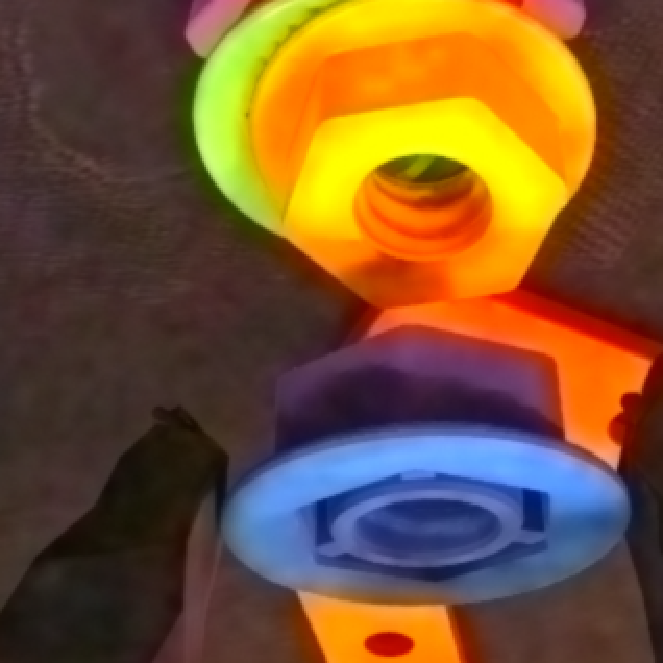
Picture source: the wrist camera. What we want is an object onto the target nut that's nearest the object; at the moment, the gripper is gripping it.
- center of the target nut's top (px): (422, 210)
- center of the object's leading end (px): (421, 405)
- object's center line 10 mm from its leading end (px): (425, 507)
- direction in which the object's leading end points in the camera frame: [-0.03, -0.85, 0.52]
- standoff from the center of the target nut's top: 15 mm
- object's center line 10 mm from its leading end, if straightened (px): (421, 496)
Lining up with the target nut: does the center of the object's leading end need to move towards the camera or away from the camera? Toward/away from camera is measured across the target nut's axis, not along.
towards
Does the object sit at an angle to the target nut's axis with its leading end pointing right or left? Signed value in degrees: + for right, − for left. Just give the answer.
-2
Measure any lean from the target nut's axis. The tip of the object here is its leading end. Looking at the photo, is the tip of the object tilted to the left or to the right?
To the left.
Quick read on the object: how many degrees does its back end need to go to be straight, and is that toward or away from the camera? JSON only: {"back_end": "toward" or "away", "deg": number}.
{"back_end": "toward", "deg": 11}
